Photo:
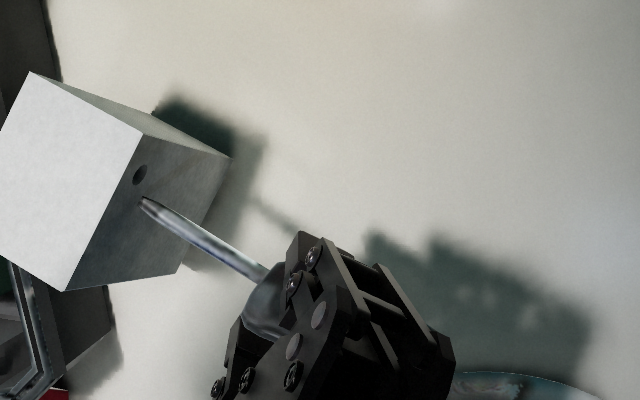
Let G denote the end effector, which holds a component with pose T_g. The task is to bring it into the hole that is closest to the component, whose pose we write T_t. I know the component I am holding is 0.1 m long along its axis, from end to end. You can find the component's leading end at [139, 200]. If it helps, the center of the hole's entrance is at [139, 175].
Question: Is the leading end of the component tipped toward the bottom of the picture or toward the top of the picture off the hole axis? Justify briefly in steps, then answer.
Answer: Leading end at [139, 200]
30 mm back along its center line: [231, 260]
If it were straight, that would be at [231, 252]
The difference has a component of 7.8 px toward the bottom of the picture
At about 3.71 px/mm, that's 7.8 / 3.71 = 2.1 mm
Its back end leans asin(2.1 / 30) = 4° that way, so its leading end points toward the top of the picture
So: Up
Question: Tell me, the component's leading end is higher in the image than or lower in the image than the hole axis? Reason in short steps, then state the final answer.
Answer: Leading end at [139, 200], hole at [139, 175]
Gap along the axis ≈ 1.1 mm
Pushed straight in, it lands at [136, 198]
Its miss has a component of 22.1 px toward the bottom of the picture
Scale that way ≈ 3.71 px/mm
Offset = 22.1 / 3.71 = 6.0 mm
So: Lower
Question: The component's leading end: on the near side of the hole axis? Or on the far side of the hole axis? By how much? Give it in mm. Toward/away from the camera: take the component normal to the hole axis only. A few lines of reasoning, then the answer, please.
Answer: Leading end at [139, 200], hole at [139, 175]
Gap along the axis ≈ 1.1 mm
Pushed straight in, it lands at [136, 198]
Its miss has a component of 9.5 px to the far side
Scale that way ≈ 1.53 px/mm
Offset = 9.5 / 1.53 = 6.2 mm
So: Far side, 6.2 mm
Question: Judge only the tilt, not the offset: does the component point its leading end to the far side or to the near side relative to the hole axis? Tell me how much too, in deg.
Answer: Near side, 14°
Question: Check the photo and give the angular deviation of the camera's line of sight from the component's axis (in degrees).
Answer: 81°
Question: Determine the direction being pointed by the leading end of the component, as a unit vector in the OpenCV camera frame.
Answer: [-0.83, -0.55, -0.04]
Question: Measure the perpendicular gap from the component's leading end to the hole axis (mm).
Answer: 8.6 mm
